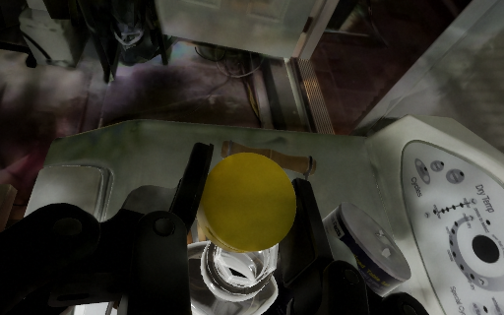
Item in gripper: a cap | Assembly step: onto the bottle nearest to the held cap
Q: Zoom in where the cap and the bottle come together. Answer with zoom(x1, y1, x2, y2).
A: zoom(140, 135, 320, 315)
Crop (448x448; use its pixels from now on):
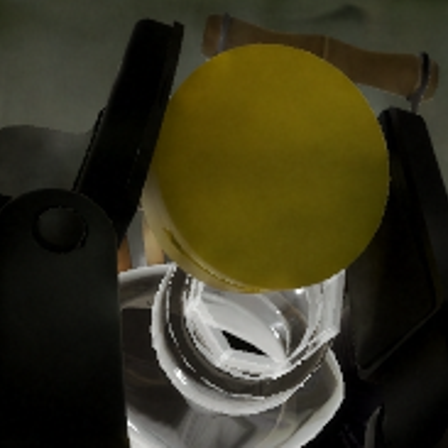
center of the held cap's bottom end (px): [248, 178]
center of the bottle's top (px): [271, 284]
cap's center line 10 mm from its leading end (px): [268, 167]
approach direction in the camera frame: [-0.23, 0.50, 0.83]
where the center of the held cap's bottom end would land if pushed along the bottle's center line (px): [222, 224]
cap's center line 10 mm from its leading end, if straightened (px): [261, 153]
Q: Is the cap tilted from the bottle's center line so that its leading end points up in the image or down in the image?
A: up
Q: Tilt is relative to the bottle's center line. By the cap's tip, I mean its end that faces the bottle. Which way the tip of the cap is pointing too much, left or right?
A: It points too much to the left.
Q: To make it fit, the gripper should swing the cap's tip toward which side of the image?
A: Right
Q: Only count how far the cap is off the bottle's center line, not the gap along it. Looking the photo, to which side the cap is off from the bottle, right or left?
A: Left
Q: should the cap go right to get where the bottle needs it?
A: yes
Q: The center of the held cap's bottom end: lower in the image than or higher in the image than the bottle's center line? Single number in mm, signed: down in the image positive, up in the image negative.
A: -10.3
